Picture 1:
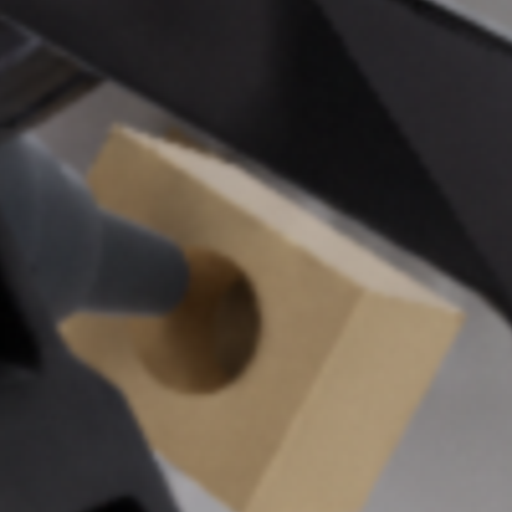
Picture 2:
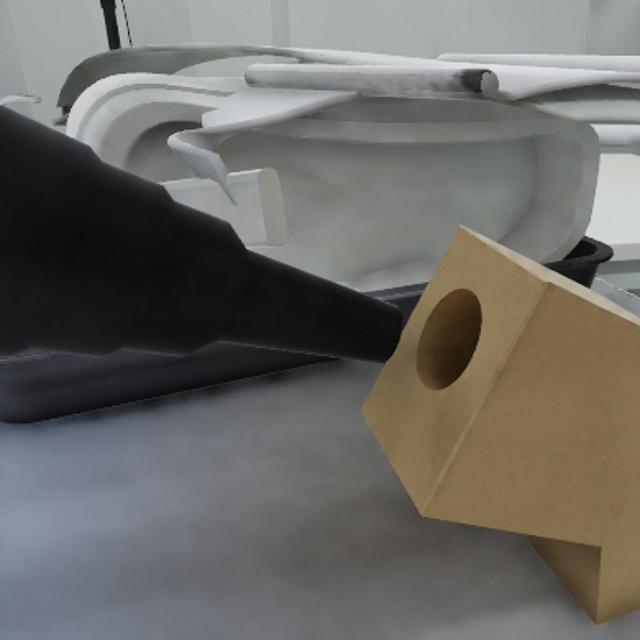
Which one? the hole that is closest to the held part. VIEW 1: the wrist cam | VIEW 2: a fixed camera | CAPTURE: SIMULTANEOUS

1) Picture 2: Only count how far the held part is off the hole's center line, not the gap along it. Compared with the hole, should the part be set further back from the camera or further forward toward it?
Further forward
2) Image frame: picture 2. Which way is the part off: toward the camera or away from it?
Away from the camera, 4.1 mm.
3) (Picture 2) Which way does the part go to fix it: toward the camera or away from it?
Toward the camera, 4.1 mm.
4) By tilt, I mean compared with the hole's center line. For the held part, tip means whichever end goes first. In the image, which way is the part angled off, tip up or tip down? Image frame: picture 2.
Tip up
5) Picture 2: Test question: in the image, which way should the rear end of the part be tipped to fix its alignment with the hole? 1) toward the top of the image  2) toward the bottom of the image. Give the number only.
1
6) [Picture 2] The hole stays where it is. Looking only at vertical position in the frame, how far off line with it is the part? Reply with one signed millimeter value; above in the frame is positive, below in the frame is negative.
-2.8 mm
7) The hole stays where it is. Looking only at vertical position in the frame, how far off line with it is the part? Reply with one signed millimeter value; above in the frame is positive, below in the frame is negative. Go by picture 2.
-2.8 mm
